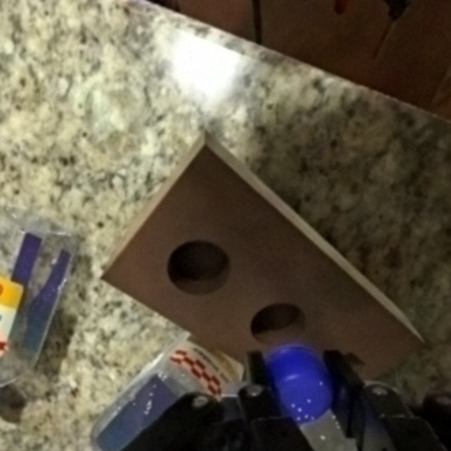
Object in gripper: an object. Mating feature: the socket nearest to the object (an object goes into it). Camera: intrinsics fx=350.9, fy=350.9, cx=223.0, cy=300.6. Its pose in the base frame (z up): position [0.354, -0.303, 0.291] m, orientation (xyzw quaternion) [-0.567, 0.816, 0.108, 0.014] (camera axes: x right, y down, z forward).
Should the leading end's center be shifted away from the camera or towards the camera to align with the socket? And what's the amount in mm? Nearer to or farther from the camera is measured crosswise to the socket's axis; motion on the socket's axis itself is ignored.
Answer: Away, 6 mm
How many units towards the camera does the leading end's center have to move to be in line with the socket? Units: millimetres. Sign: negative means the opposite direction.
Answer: -6
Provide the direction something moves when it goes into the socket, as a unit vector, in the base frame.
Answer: [0.47, 0.00, -0.88]
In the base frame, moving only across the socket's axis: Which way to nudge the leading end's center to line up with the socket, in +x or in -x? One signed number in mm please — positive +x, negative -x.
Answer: -5
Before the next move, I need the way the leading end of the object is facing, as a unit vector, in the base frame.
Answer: [0.34, 0.01, -0.94]
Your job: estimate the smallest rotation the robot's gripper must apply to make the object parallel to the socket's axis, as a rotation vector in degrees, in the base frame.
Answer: [-1, -8, 0]
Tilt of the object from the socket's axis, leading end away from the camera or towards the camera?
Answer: Away
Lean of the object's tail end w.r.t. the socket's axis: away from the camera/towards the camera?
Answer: Towards
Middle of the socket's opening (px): (278, 325)
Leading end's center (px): (291, 367)
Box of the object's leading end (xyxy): [260, 342, 321, 391]
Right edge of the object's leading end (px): (321, 360)
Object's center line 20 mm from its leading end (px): (299, 397)
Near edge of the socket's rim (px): (272, 304)
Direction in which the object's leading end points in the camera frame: [0.00, -0.46, 0.89]
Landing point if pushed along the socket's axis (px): (277, 317)
